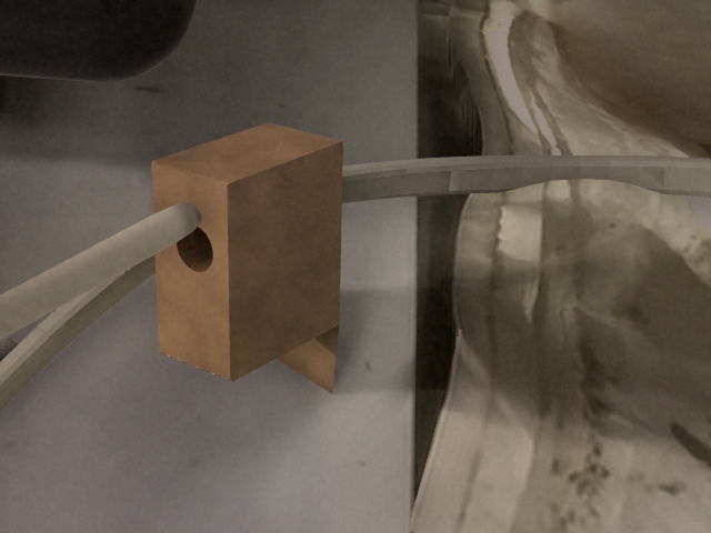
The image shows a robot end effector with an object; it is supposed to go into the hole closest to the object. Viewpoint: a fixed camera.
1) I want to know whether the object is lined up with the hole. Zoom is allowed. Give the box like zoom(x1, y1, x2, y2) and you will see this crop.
zoom(90, 100, 280, 290)
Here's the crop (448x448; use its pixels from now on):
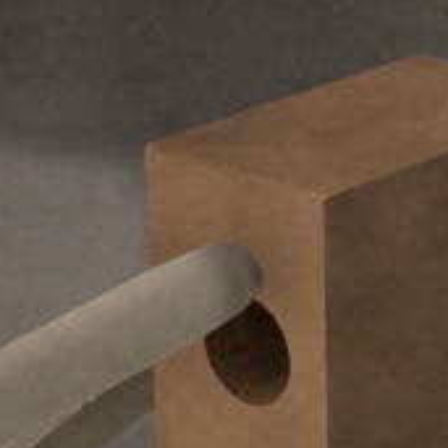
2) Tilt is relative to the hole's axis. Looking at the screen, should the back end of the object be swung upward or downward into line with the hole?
upward
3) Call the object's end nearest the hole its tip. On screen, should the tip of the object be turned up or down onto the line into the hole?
down
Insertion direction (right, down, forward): [0.60, -0.30, 0.74]
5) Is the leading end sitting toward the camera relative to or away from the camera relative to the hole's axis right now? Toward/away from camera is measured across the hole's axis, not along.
Toward
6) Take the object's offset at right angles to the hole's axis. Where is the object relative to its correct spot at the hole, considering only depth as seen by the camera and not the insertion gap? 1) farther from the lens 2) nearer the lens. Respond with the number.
2
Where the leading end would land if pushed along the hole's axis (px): (256,261)
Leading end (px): (250,263)
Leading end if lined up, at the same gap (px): (240,352)
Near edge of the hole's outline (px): (284,335)
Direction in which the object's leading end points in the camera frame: [0.64, -0.41, 0.65]
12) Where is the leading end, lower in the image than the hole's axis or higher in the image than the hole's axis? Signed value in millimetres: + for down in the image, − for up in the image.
-7
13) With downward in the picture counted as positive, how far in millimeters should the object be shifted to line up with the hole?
+7 mm
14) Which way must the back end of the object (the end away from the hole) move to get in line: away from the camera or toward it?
Toward it
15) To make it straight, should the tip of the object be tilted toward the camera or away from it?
The tip should be tilted 7° away from the camera.
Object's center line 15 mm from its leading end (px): (122,332)
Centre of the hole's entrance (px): (246,349)
